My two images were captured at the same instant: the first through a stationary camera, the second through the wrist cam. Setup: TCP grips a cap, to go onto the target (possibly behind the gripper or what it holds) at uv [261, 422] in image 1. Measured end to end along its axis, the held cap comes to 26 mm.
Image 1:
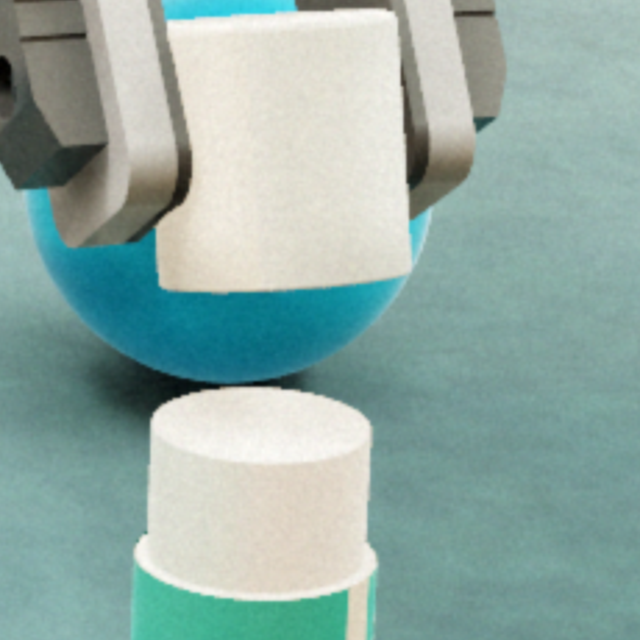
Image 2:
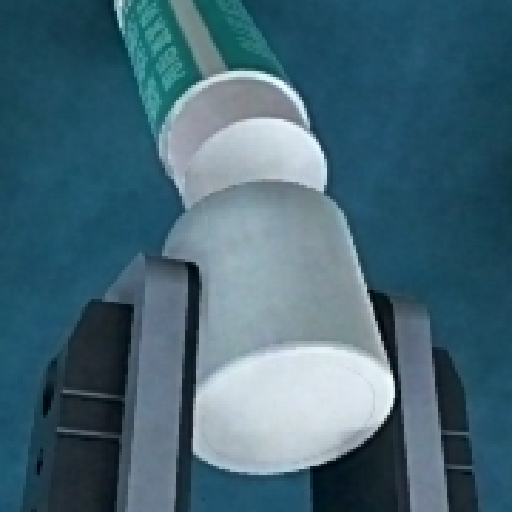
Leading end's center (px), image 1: (285,278)
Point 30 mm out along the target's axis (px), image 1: (276,134)
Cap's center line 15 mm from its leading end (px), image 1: (276,128)
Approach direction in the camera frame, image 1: [-0.06, 0.94, 0.32]
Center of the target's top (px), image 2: (256,184)
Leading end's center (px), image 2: (256,247)
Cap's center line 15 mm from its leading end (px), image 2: (274,338)
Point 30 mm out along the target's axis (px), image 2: (312,308)
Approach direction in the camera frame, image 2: [-0.26, -0.41, 0.88]
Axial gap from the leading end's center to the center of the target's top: 14.3 mm
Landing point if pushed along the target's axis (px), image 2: (234,193)
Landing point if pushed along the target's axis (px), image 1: (278,413)
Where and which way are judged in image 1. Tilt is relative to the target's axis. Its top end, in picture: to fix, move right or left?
right
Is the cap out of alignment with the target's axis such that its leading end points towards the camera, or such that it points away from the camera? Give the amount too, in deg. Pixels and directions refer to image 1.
13° towards
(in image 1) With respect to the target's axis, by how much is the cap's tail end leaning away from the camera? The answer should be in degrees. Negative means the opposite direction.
13
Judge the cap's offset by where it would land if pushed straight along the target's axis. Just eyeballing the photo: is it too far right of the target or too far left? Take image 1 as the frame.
It's too far right.
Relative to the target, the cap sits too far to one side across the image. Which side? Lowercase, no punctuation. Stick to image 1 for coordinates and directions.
right
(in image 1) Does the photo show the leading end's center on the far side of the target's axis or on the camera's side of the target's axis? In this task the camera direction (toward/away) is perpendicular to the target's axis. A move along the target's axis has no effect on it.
Far side
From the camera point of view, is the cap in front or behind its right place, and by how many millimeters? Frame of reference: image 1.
Behind, 3.0 mm
